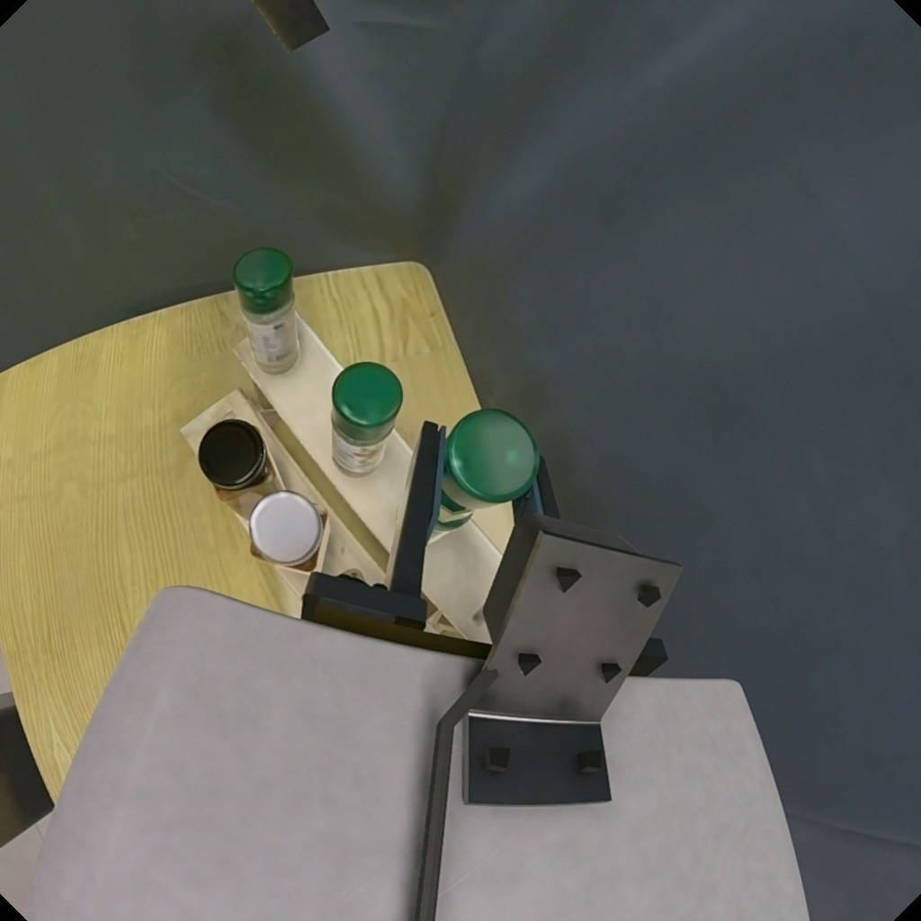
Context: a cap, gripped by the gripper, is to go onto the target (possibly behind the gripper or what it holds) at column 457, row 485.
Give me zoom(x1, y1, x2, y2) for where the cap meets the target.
zoom(390, 390, 560, 560)
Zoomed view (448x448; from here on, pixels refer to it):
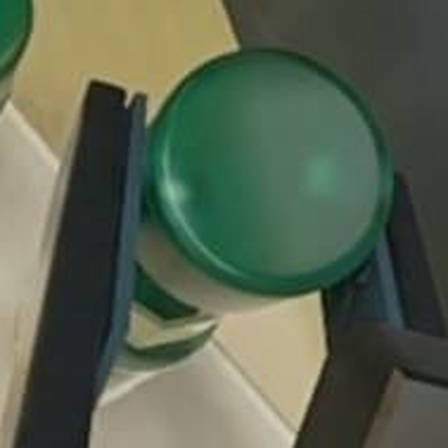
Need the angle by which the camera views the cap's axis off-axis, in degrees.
21 degrees
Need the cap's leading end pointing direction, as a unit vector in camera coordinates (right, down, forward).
[-0.26, 0.23, 0.94]
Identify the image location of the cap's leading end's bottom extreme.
(227, 314)
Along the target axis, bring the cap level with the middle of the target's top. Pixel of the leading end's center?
(175, 251)
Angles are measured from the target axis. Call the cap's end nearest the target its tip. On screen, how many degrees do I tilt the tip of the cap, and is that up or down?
4°, down
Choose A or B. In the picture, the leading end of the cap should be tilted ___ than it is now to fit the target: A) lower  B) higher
A
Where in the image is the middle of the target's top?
(176, 251)
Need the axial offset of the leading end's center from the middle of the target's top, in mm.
31.0 mm
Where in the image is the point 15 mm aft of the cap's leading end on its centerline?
(259, 180)
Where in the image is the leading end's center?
(228, 202)
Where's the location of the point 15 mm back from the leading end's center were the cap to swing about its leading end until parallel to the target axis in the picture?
(261, 172)
